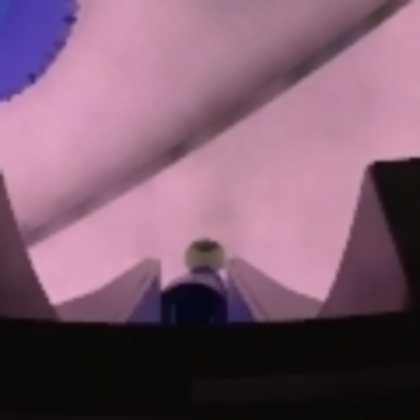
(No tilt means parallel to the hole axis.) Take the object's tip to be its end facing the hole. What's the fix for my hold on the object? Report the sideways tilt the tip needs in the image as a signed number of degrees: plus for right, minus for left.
-4°
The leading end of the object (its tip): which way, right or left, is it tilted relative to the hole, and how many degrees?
Right, 4°
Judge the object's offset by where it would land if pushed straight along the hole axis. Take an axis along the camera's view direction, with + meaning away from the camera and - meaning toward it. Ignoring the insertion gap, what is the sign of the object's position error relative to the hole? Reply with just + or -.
-
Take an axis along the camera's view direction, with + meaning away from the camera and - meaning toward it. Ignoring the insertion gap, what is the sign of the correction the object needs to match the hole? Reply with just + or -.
+
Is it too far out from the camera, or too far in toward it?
Too far in toward the camera, 3 mm.
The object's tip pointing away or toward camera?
away
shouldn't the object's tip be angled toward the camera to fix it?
yes
